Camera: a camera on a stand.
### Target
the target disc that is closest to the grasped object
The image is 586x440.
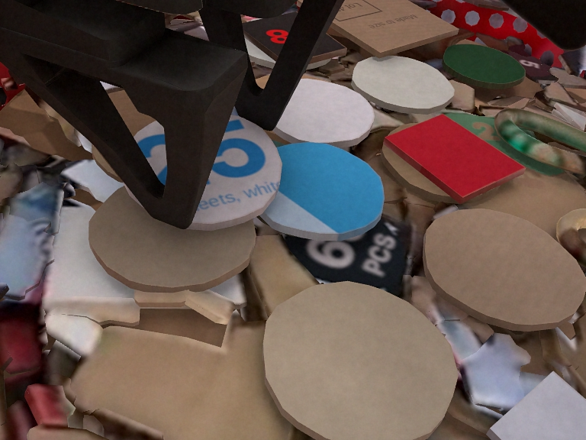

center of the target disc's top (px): (175, 224)
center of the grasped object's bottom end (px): (205, 168)
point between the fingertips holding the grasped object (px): (218, 169)
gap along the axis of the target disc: 4 mm
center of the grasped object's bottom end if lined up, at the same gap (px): (174, 215)
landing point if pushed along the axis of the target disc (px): (205, 177)
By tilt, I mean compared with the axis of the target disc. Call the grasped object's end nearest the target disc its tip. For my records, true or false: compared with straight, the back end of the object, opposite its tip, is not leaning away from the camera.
True
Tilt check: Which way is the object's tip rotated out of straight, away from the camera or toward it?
The tip is rotated 7° away from the camera.
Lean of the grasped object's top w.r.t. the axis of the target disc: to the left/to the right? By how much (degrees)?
right, 2 degrees
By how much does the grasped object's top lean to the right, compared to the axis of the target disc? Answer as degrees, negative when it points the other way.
2
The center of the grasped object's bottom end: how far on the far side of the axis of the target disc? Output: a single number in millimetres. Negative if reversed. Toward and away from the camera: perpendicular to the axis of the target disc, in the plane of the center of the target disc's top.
26
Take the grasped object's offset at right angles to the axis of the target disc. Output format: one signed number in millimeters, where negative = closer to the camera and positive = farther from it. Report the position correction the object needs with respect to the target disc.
-26
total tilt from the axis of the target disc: 8 degrees
